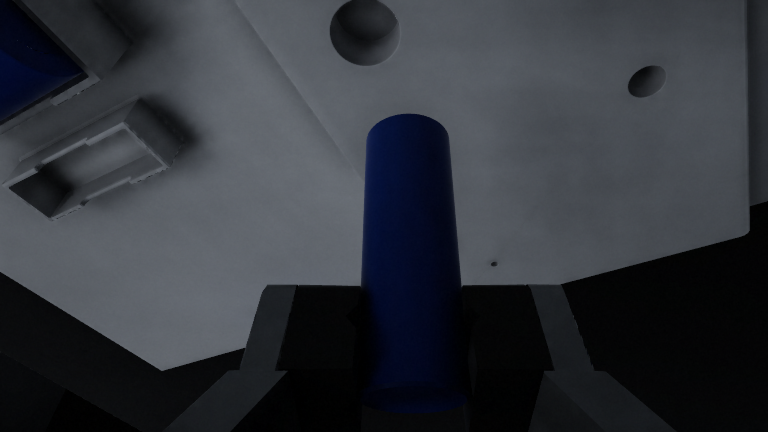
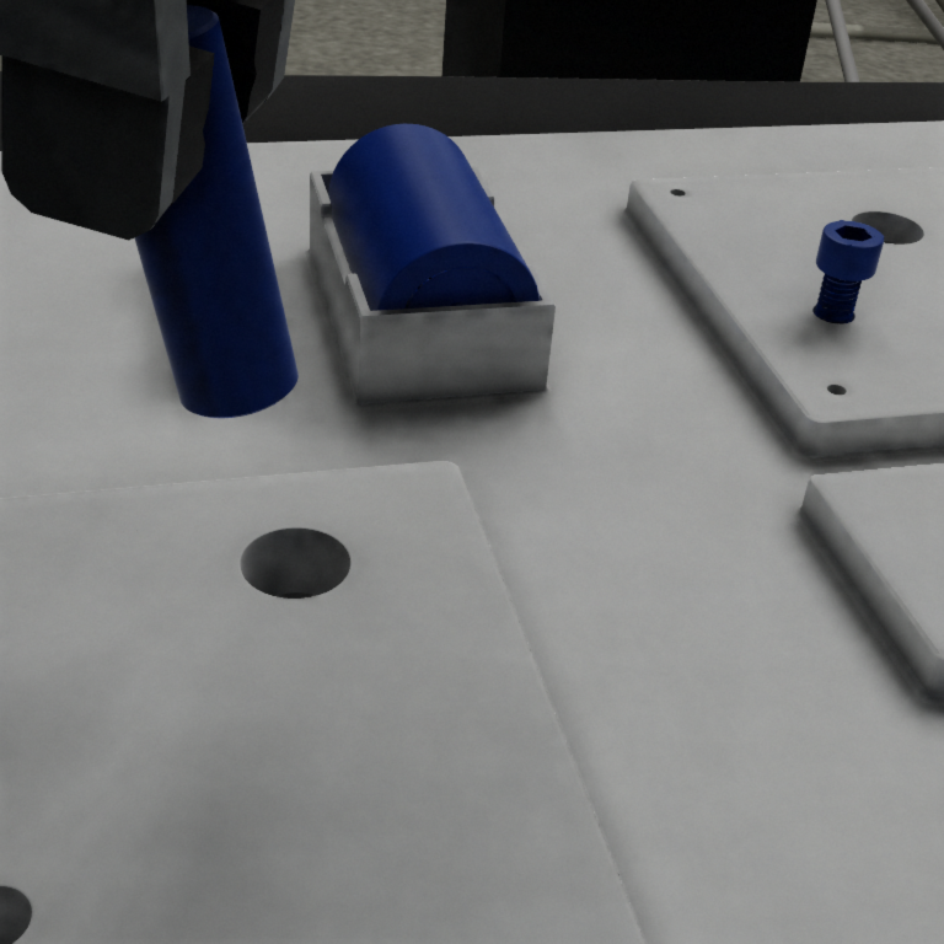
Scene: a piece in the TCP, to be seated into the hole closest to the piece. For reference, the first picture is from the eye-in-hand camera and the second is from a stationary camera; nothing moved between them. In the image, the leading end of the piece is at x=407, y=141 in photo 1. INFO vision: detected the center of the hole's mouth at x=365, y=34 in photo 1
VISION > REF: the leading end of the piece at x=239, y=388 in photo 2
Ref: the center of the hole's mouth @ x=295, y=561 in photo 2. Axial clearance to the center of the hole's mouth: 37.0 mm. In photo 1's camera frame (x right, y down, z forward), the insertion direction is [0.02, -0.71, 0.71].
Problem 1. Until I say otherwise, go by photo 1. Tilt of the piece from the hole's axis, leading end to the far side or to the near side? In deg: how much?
11° to the near side

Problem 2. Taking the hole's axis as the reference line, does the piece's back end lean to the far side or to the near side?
Far side

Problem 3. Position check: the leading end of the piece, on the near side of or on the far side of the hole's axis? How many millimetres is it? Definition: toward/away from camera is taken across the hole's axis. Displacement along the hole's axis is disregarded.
4.0 mm to the far side

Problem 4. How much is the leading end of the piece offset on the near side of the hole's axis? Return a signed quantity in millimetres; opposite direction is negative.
-4.0
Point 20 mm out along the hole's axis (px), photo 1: x=360, y=76
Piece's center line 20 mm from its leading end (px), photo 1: x=409, y=228
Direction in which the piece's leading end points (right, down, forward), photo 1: [0.01, -0.83, 0.56]
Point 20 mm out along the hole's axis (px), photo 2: x=294, y=456
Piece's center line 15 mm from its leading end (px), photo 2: x=214, y=288
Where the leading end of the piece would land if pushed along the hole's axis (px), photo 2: x=246, y=596
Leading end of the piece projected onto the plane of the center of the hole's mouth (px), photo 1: x=405, y=51
